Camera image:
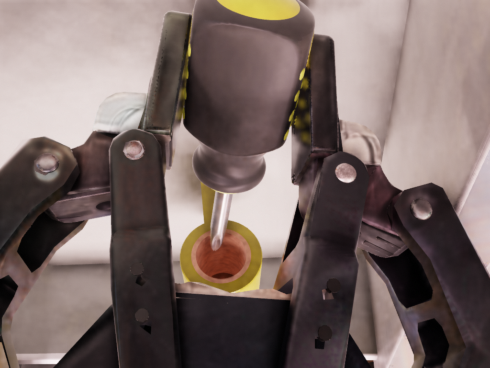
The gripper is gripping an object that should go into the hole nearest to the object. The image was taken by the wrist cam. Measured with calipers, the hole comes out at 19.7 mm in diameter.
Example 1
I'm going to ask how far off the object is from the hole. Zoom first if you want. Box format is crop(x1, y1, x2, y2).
crop(90, 110, 320, 340)
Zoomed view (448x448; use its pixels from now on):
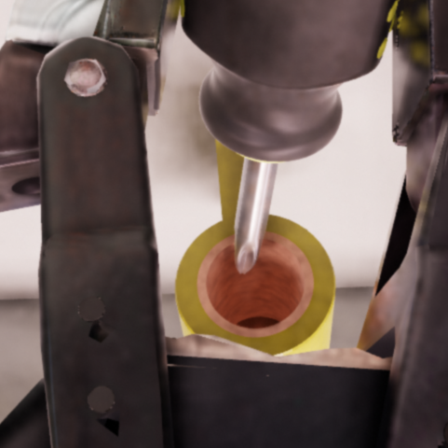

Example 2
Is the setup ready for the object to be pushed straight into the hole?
No. Swing the object's tail end 8.8 deg left and 12.2 deg to the near side, pivoting on its leading end. Move the object 2.4 mm right and 2.3 mm to the near side. Then guide it straight in.

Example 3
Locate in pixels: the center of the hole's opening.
(255, 282)

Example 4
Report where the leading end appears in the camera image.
(242, 271)

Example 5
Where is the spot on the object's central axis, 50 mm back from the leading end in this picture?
(275, 78)

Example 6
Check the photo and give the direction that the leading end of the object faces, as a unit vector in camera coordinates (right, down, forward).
[-0.15, 0.72, 0.67]

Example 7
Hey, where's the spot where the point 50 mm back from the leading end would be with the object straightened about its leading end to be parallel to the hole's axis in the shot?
(231, 127)

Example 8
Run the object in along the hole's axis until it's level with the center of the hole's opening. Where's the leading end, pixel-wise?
(242, 272)
